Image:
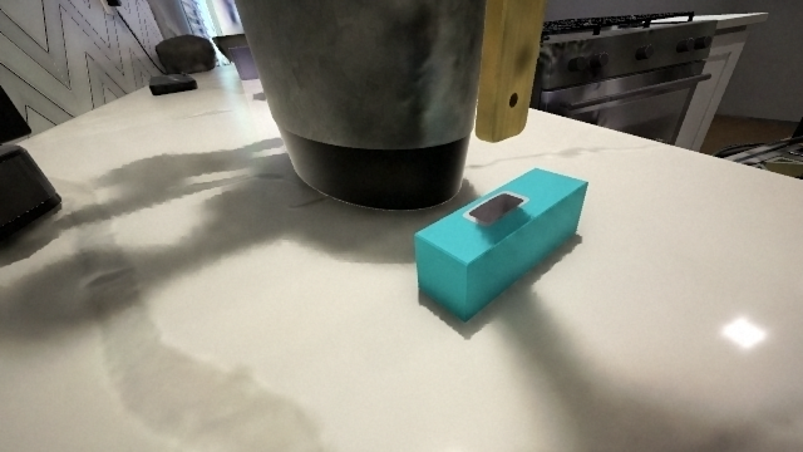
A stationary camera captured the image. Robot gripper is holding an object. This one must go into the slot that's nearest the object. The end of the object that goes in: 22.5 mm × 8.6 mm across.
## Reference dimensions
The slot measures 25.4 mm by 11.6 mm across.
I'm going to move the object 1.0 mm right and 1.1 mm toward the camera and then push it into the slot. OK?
Not yet. Tilt the object's back end 2.5° left, pivoting on its leading end. Then make that move, and slide it straight in.
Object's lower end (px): (498, 138)
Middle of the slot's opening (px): (496, 206)
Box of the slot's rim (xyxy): [469, 193, 523, 222]
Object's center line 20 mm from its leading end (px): (505, 80)
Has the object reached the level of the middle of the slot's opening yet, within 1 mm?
No
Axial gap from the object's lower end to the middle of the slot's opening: 29.2 mm
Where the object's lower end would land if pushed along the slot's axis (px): (493, 205)
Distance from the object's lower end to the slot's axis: 1.5 mm
